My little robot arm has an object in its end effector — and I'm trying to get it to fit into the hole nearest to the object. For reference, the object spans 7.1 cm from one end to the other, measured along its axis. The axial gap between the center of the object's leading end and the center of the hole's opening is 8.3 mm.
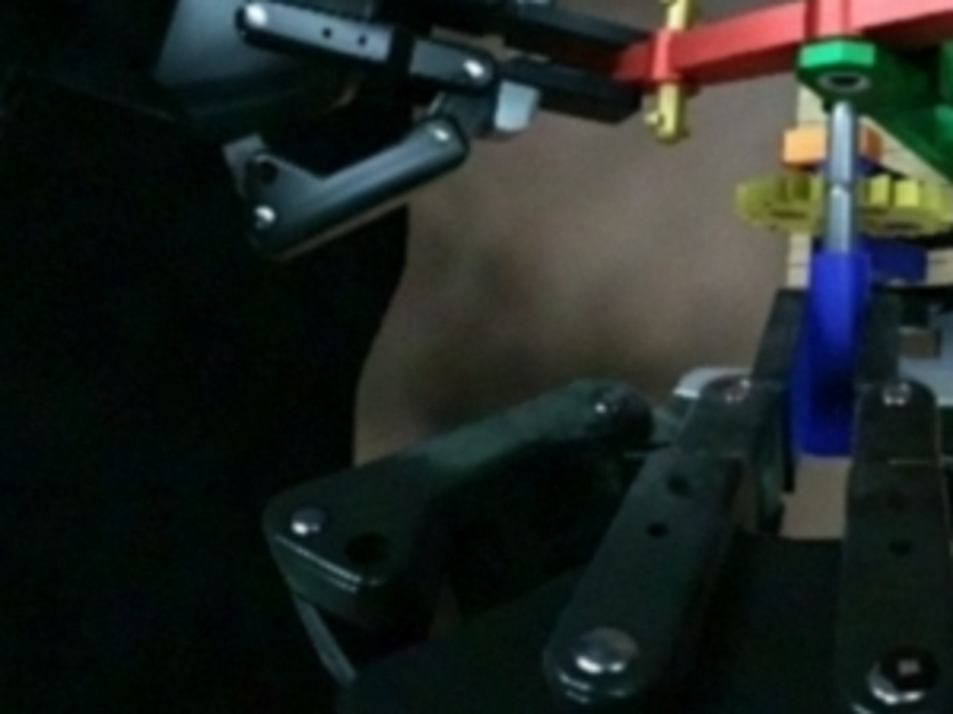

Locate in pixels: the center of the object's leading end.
(844, 105)
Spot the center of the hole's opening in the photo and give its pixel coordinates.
(844, 81)
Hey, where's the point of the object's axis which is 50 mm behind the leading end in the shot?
(837, 348)
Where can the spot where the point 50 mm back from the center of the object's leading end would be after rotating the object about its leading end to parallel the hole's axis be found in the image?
(834, 347)
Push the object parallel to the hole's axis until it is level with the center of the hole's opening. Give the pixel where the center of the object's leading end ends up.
(845, 68)
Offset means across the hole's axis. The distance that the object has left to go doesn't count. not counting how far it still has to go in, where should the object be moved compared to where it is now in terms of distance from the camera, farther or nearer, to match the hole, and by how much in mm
farther, 9 mm
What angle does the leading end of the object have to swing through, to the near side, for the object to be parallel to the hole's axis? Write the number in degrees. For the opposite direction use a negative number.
-2
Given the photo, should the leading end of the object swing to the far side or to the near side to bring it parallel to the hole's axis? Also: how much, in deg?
Far side, 2°
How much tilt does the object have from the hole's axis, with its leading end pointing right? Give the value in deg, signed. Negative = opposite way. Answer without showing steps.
-1
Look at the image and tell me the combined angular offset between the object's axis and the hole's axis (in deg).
2°
